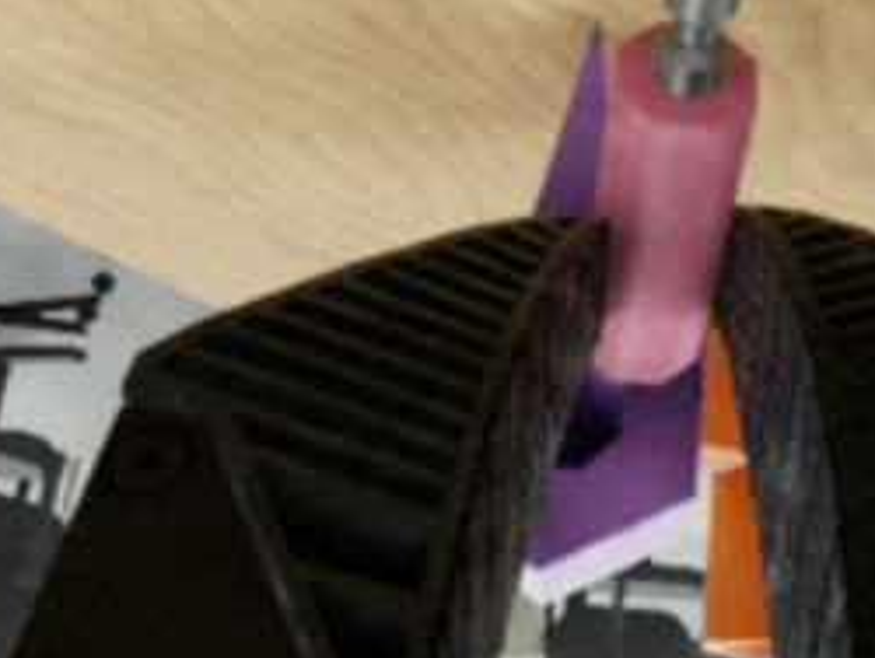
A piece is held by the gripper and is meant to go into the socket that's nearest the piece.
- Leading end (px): [638, 332]

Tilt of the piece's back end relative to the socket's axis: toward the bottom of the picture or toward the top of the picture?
Up

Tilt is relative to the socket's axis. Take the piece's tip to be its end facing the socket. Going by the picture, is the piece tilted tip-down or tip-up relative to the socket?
tip-down
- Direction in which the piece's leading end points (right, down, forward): [-0.10, 0.66, 0.75]

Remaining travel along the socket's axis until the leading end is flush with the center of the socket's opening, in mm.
Can't tell exactly from nearly end-on: roughly 0 to 10 mm. A look from the side would settle it.

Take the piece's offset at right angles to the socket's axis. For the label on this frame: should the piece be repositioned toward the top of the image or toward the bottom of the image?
Bottom
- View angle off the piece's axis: 35°
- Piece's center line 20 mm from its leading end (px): [661, 209]

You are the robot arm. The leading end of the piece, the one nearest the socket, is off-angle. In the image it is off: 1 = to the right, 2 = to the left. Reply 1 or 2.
2
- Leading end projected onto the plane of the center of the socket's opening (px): [637, 339]
